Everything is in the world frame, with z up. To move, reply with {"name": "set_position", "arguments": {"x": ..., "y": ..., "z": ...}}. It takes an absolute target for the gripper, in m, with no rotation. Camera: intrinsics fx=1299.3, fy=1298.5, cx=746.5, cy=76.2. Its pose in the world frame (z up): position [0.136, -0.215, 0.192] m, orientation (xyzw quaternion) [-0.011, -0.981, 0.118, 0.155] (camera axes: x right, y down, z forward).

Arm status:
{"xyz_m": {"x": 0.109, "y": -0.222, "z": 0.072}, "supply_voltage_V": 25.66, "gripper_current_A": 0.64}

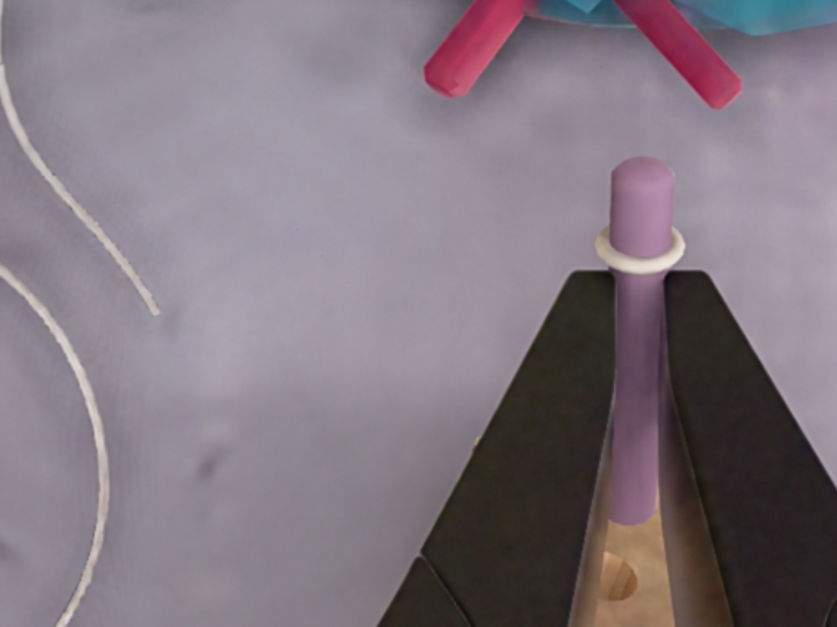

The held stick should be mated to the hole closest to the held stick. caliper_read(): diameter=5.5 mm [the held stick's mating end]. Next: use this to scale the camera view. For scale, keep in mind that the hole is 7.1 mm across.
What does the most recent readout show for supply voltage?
25.66 V
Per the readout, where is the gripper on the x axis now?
0.109 m
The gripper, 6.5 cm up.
{"name": "set_position", "arguments": {"x": 0.109, "y": -0.222, "z": 0.137}}
